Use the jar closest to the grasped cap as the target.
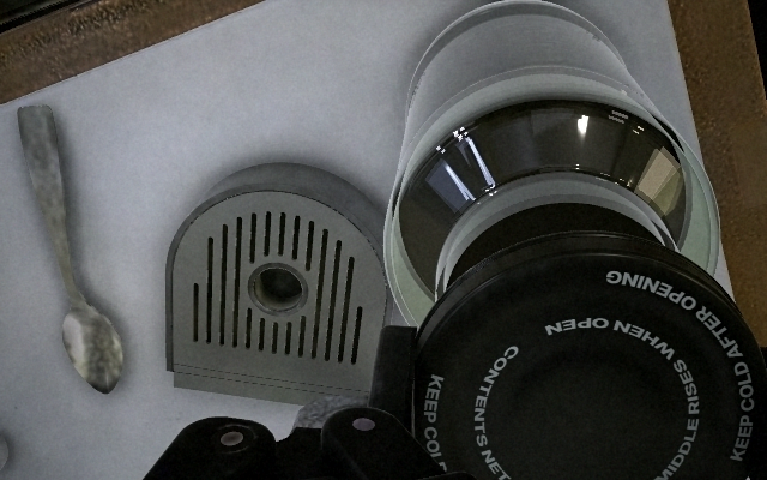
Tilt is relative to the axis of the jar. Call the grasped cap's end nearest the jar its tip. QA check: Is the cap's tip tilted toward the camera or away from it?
The tip is tilted 6° away from the camera.

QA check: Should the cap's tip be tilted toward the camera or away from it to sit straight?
The tip should be tilted 6° toward the camera.

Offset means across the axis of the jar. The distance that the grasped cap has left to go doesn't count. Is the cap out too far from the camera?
No

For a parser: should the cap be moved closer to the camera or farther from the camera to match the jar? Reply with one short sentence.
It should be moved farther from the camera.

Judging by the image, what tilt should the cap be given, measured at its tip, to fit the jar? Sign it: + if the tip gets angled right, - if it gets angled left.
3°
